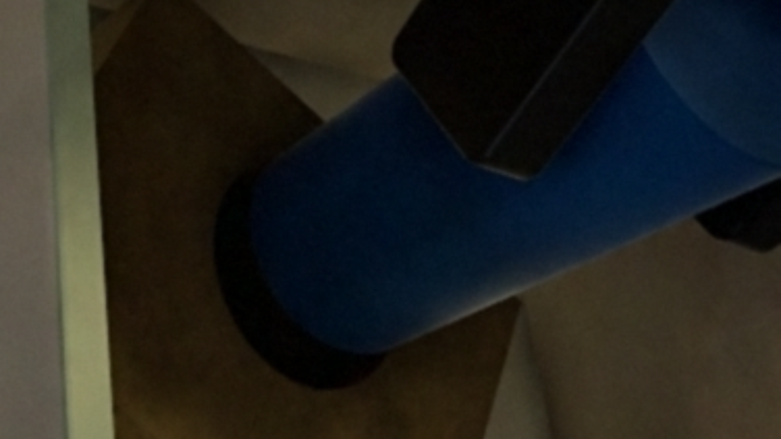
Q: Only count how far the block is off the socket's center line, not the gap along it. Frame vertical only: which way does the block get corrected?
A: Toward the bottom
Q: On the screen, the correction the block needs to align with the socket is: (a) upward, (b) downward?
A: (b) downward
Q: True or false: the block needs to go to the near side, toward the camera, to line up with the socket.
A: True
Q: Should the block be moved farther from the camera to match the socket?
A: No
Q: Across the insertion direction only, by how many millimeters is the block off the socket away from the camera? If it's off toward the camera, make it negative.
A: +3.3 mm
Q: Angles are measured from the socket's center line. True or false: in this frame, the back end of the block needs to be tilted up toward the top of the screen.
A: False
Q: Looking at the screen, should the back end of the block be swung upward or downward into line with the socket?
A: downward
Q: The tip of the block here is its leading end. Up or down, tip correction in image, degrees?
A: Up 4°
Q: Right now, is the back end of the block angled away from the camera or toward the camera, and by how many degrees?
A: Toward the camera, 2 degrees
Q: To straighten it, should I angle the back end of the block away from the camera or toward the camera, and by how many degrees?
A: Away from the camera, 2 degrees
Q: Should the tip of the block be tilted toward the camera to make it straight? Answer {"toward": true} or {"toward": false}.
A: {"toward": true}
